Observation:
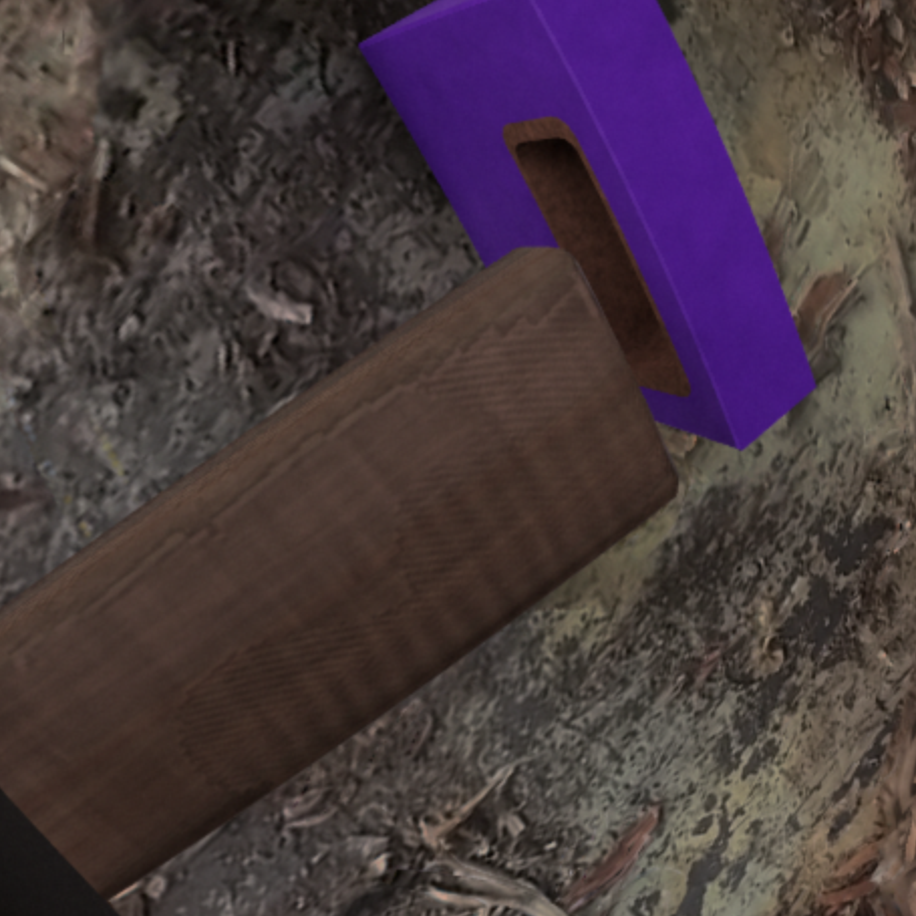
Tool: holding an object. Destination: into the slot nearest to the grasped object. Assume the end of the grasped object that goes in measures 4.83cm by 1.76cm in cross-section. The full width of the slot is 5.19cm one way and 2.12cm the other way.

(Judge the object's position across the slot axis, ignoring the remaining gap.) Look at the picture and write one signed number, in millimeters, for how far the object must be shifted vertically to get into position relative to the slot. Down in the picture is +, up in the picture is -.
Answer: -16.0 mm
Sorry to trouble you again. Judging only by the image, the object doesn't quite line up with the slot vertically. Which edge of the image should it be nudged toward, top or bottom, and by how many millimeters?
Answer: Top, 16.0 mm
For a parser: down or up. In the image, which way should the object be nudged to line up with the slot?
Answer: up
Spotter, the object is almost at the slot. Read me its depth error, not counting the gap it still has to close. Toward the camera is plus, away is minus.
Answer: +18.3 mm
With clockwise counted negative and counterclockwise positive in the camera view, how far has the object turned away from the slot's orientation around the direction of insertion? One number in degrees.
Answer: +2°
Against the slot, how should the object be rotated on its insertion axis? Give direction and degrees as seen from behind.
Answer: Clockwise 2°
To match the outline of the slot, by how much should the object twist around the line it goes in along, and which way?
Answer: Clockwise, 2°.
